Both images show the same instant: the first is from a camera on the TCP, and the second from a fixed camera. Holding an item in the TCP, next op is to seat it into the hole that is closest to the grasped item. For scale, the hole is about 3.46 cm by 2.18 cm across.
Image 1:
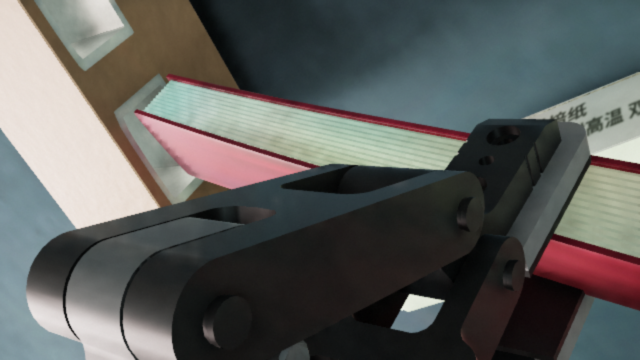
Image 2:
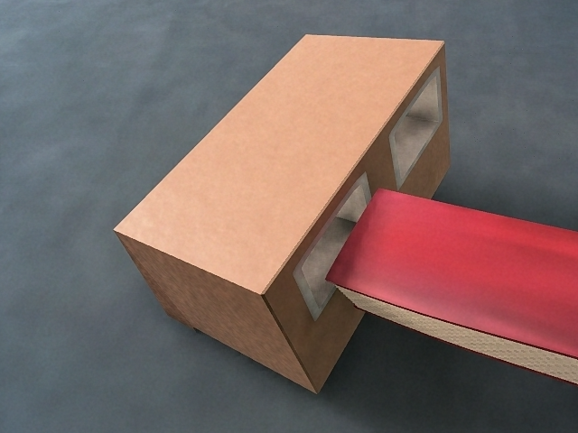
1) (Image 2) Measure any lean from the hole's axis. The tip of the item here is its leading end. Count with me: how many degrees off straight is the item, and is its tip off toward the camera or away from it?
15 degrees, away from the camera.

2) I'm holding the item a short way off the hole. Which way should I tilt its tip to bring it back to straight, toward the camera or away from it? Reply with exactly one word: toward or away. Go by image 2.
toward

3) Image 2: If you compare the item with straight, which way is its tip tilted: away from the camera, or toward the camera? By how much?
Away from the camera, 15 degrees

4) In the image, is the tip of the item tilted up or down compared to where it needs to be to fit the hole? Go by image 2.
down

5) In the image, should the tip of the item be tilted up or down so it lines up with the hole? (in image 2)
up

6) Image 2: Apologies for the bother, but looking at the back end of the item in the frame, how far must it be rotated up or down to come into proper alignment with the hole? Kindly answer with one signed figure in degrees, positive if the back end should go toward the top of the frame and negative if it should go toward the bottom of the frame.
-2°

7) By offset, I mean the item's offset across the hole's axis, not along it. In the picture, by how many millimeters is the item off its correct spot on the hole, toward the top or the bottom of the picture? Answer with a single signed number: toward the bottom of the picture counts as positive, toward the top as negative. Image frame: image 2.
-1.5 mm

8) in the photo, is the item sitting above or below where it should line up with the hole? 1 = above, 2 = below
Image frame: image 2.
1

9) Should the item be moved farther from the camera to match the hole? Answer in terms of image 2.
No

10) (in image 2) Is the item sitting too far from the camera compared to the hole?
Yes

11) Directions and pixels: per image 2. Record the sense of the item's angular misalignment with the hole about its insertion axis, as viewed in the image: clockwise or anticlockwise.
anticlockwise

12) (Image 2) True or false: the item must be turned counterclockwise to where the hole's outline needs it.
False

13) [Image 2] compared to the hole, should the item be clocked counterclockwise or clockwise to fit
clockwise
